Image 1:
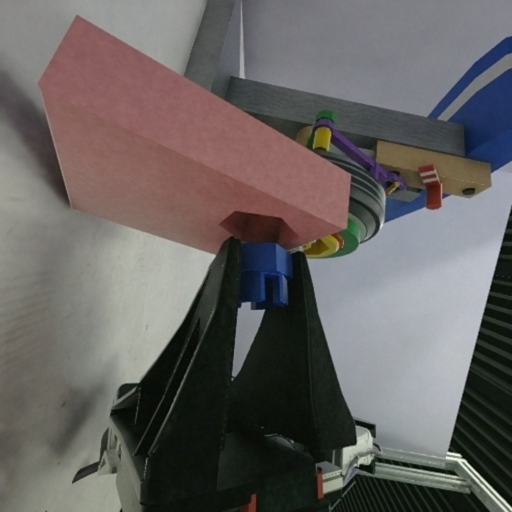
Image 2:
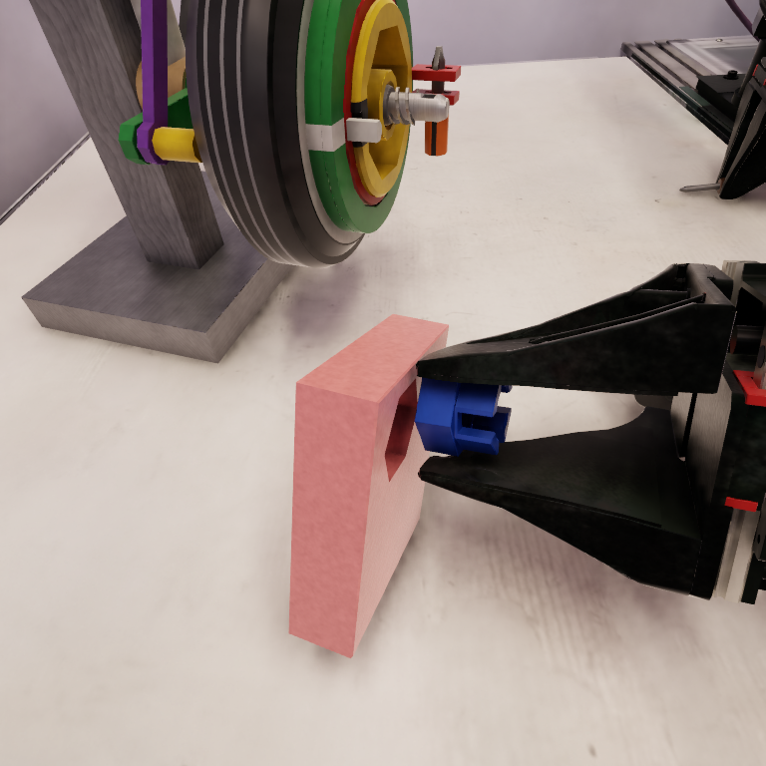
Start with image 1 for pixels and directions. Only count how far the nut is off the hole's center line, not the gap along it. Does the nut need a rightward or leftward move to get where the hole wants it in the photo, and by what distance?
Leftward, 1 mm
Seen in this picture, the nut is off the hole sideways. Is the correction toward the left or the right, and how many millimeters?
Toward the left, 1 mm
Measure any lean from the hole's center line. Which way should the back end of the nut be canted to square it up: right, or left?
It should be canted left.
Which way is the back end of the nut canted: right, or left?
It's canted right.
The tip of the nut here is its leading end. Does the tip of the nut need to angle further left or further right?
Further right
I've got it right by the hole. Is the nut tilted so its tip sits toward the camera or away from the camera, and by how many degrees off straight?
Tip away from the camera, 2°
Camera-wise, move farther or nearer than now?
Nearer
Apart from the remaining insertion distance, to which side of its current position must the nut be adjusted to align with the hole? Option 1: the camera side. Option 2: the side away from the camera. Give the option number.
1
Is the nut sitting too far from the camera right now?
Yes
